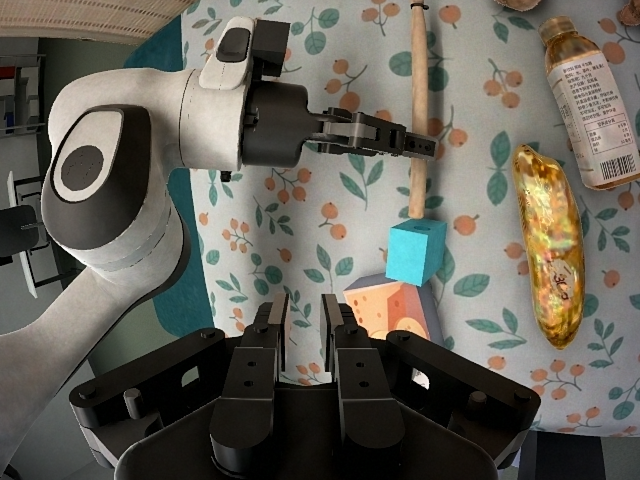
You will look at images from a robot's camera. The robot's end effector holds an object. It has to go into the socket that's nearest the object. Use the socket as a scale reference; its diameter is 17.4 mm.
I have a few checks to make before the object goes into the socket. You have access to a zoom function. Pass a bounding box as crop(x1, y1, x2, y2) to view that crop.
crop(360, 160, 460, 260)
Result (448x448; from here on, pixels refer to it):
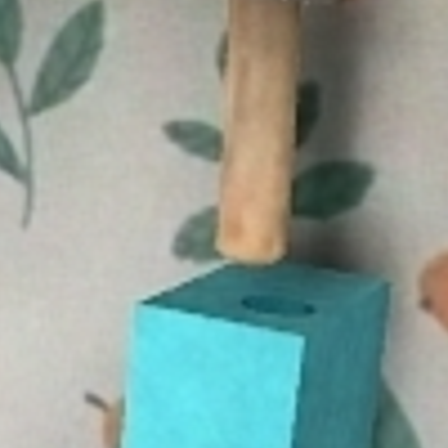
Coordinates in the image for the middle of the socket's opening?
[278, 306]
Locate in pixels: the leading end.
[250, 264]
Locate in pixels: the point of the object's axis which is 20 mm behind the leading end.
[256, 175]
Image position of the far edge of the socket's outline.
[279, 297]
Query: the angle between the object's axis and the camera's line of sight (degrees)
78
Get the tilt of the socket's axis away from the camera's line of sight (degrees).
77
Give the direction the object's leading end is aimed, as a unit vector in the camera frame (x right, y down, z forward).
[0.00, 0.96, 0.29]
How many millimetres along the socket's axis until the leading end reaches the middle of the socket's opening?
9.0 mm
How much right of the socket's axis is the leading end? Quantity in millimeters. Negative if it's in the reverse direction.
-7.3
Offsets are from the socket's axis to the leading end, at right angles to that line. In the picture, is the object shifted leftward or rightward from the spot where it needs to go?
It's shifted leftward.
